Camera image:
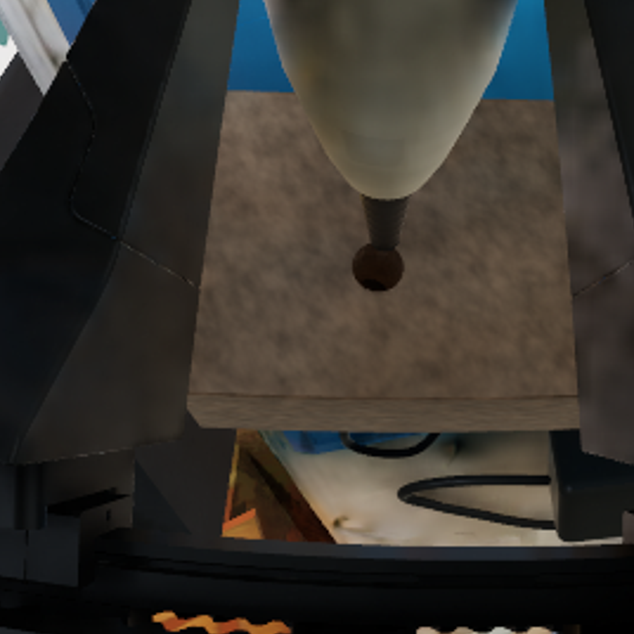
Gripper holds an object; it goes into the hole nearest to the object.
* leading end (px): (384, 237)
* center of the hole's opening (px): (377, 266)
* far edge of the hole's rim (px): (384, 242)
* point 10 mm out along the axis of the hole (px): (381, 253)
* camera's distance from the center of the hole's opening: 22.4 cm
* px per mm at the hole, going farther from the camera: 4.3
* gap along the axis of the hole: 9.3 mm
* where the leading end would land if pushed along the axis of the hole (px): (381, 250)

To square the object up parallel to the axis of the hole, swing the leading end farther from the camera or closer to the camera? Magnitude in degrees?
farther, 1 degree

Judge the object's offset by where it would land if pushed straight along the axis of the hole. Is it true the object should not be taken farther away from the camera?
Yes

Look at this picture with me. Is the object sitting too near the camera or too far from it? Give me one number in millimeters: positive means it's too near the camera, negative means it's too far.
-3.8 mm
